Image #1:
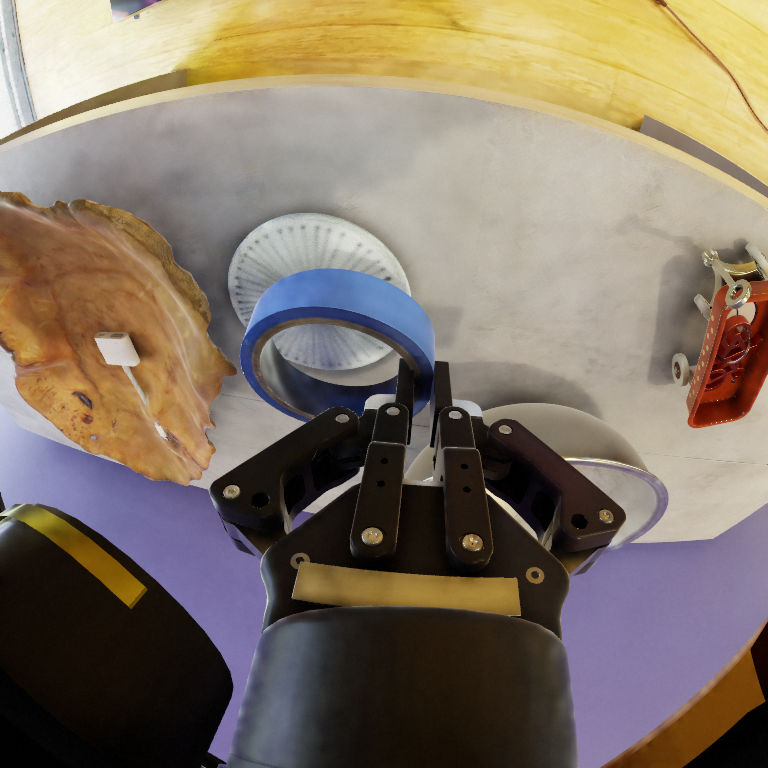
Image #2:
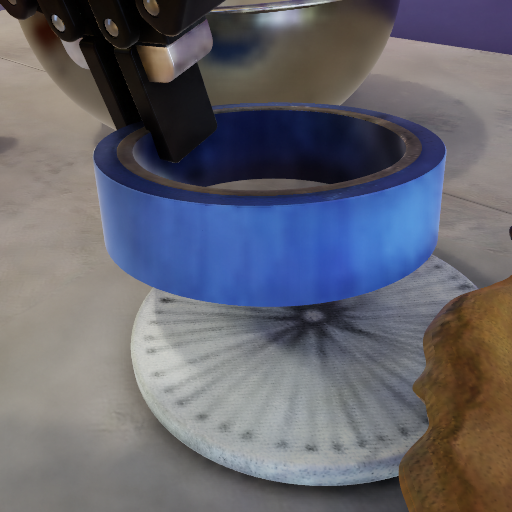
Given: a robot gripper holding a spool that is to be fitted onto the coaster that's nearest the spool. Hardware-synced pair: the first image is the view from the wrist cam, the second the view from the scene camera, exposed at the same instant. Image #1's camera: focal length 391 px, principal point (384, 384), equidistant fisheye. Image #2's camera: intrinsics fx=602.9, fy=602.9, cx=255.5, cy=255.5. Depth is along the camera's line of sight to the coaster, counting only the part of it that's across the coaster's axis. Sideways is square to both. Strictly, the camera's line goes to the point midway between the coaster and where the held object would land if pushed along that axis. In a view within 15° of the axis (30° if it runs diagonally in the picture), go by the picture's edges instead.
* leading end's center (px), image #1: (341, 342)
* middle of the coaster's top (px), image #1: (314, 304)
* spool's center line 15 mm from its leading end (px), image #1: (336, 365)
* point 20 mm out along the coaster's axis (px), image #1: (304, 328)
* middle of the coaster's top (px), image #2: (313, 316)
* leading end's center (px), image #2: (270, 222)
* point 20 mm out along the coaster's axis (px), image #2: (314, 257)
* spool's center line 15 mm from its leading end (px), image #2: (269, 173)
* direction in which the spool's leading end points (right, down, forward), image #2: [0.02, 0.89, 0.45]
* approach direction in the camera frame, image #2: [0.04, 0.84, 0.54]
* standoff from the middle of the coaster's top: 21.8 mm
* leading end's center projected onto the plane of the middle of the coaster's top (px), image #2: (271, 283)
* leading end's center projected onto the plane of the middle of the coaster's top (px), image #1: (350, 315)

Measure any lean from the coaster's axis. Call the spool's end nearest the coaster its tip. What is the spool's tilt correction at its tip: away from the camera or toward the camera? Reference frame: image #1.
The tip needs 3.9° away from the camera.

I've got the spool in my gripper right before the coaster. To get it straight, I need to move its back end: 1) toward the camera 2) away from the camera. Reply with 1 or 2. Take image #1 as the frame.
1

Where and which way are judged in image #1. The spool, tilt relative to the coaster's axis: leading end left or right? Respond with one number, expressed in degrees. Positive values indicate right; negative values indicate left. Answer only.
-4.5

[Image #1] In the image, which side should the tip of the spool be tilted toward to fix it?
Right
